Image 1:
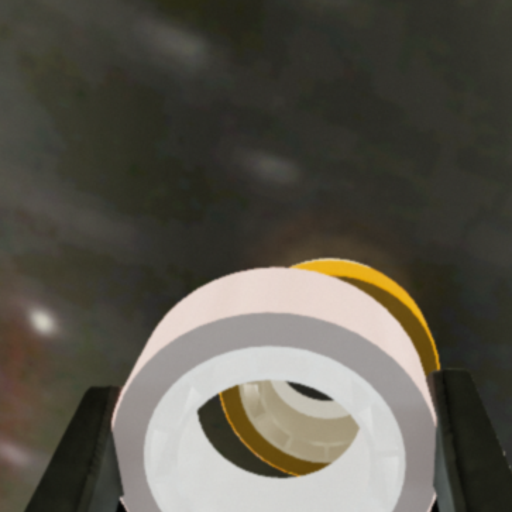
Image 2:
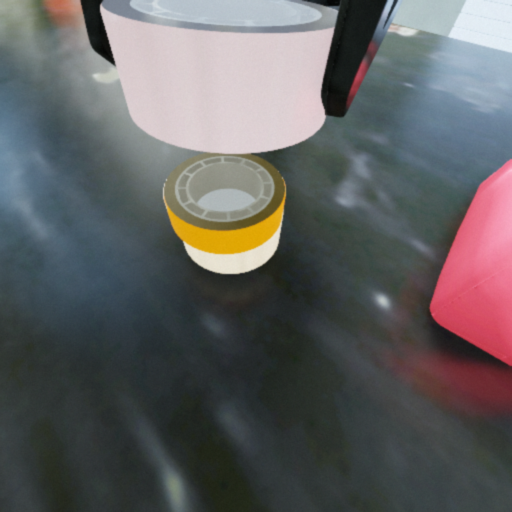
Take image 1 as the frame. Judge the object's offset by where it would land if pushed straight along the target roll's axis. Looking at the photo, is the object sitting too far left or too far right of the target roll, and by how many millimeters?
Too far left, 8 mm
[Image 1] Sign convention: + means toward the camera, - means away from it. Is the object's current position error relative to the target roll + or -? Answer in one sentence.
The error is +.
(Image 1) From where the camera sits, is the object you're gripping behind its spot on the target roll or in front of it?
In front
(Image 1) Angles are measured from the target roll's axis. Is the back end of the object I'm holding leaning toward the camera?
No.
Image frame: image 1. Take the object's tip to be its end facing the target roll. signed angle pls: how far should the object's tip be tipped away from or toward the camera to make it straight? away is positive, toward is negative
+5°
